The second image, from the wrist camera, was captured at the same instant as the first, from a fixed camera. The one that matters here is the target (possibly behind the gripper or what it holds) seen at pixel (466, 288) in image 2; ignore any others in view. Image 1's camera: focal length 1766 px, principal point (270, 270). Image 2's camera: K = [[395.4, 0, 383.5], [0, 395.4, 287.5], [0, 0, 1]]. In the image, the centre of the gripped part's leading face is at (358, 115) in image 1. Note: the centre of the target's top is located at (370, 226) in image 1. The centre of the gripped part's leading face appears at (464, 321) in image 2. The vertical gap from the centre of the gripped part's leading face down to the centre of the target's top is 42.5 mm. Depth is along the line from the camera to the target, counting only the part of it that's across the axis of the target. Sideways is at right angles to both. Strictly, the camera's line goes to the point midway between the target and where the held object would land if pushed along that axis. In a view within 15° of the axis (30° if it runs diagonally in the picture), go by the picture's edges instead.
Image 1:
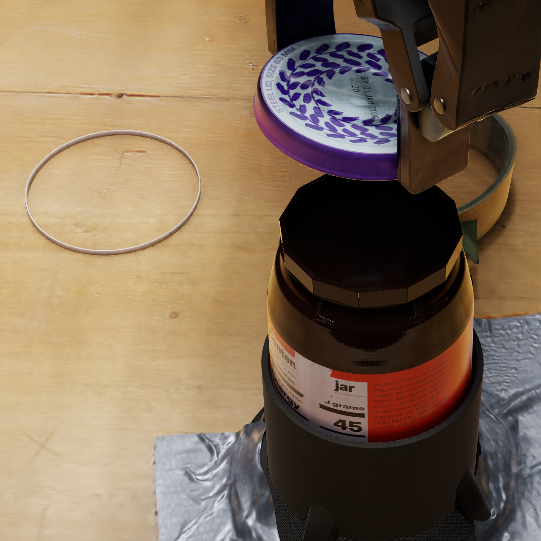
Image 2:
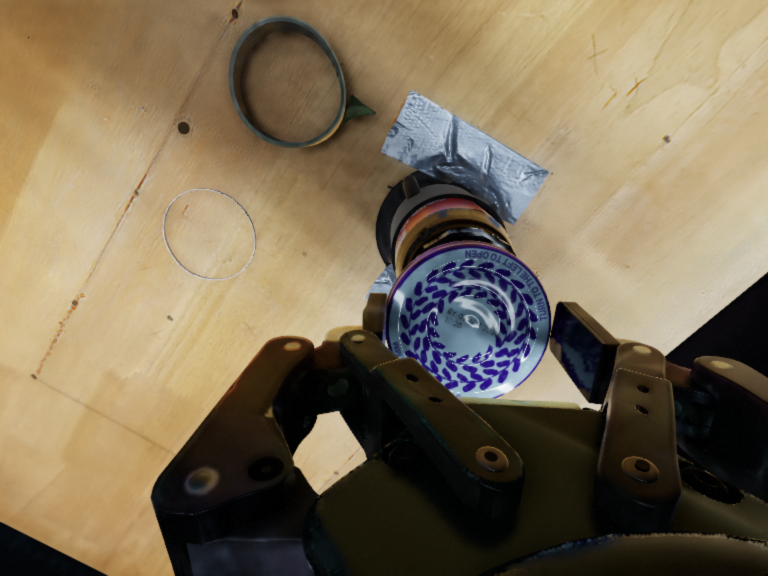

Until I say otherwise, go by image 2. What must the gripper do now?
Tilt the gripped part's rear end 4.4° left and 8.4° to the far side, pivoting on its leading end. Move the gripped part 6.5 mm right and 4.1 mm to the far side. Then guide it straight on.
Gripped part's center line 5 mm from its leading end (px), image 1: (360, 102)
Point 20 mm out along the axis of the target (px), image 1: (369, 182)
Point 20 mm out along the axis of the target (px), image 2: (472, 303)
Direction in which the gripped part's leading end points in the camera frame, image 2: [0.02, -0.18, 0.98]
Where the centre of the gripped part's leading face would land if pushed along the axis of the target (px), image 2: (451, 286)
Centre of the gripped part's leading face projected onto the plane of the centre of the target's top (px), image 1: (359, 211)
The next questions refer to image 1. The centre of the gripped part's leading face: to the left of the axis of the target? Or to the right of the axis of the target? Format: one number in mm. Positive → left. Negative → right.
3.5
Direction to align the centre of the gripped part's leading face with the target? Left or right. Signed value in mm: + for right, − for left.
3.5
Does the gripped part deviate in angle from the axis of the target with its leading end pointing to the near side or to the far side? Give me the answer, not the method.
Near side
